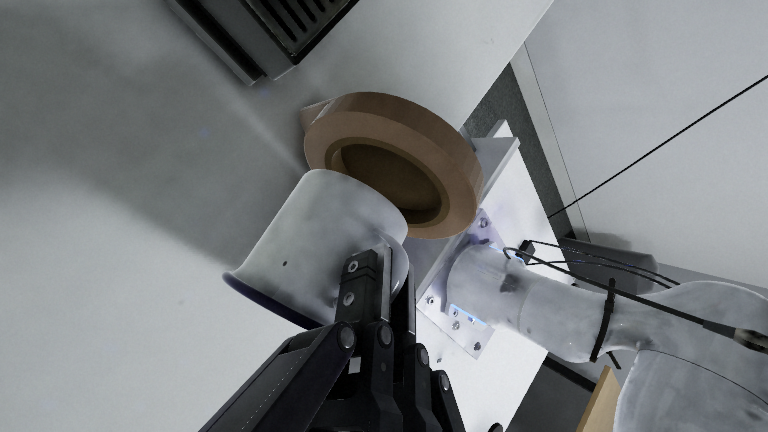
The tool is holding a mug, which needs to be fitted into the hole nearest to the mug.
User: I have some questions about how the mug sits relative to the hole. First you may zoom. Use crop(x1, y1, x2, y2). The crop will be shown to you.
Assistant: crop(220, 90, 500, 370)
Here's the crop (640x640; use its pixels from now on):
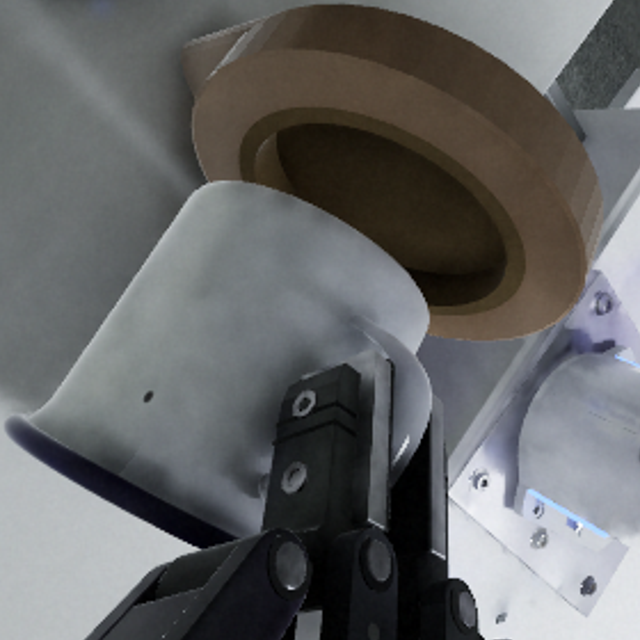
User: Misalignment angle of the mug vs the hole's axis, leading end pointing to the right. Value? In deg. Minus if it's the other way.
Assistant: 0
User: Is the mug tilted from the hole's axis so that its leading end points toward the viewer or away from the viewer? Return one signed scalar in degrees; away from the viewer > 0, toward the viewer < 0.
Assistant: -7
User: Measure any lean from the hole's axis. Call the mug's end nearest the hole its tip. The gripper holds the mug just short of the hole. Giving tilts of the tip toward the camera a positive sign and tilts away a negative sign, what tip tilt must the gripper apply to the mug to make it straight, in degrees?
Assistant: -7°
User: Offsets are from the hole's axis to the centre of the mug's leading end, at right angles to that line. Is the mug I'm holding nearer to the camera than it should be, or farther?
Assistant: It's farther than it should be.
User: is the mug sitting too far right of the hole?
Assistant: no
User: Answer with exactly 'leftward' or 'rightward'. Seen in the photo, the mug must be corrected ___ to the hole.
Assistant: rightward
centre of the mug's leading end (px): (315, 257)
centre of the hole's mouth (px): (375, 227)
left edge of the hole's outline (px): (255, 159)
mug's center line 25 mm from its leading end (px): (275, 327)
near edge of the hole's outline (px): (421, 154)
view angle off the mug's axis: 71 degrees
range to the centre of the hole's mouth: 20.2 cm
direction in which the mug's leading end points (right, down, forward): [0.44, -0.83, 0.33]
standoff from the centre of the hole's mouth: 15.0 mm
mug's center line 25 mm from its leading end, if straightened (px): (276, 324)
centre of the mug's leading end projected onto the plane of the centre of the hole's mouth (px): (336, 220)
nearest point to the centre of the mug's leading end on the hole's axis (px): (354, 265)
